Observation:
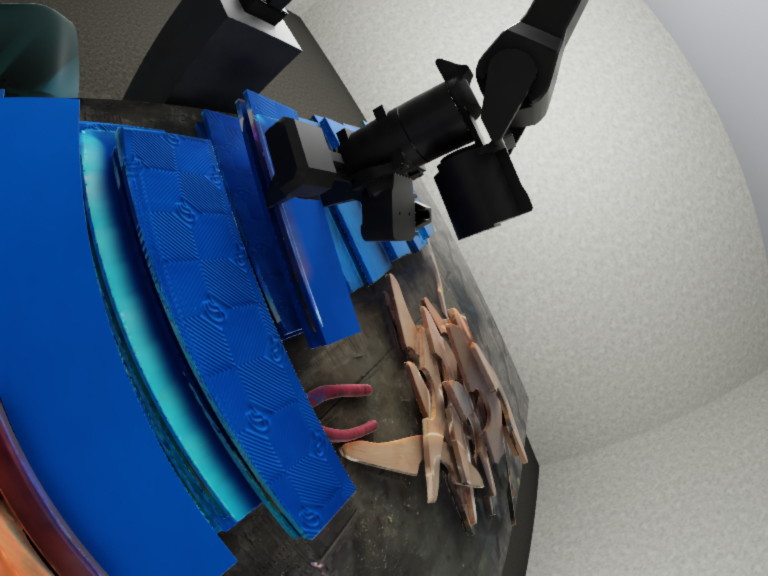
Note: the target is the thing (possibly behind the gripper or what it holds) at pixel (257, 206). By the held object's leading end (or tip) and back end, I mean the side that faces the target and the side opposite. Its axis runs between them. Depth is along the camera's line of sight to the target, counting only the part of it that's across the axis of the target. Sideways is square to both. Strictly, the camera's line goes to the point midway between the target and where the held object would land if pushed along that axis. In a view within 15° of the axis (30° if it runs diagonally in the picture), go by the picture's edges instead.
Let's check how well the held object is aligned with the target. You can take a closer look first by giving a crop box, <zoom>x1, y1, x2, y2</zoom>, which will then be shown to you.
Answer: <zoom>90, 0, 520, 430</zoom>
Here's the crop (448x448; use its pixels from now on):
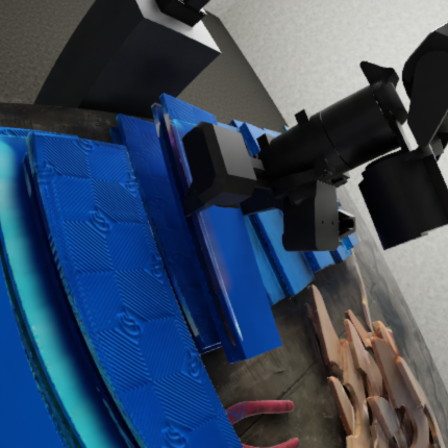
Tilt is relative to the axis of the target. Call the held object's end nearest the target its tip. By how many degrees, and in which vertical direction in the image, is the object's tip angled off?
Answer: 6° up
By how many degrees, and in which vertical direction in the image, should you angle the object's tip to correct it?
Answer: 6° down
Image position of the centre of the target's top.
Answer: (174, 214)
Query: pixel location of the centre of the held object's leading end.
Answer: (202, 223)
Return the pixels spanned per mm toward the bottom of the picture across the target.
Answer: 0.9
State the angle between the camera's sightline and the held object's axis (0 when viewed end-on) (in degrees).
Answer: 51
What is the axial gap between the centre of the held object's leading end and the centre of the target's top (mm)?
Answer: 24.9
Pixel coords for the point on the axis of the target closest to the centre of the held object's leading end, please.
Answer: (188, 201)
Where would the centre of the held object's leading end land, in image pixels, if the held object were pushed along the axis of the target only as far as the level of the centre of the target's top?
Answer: (188, 235)
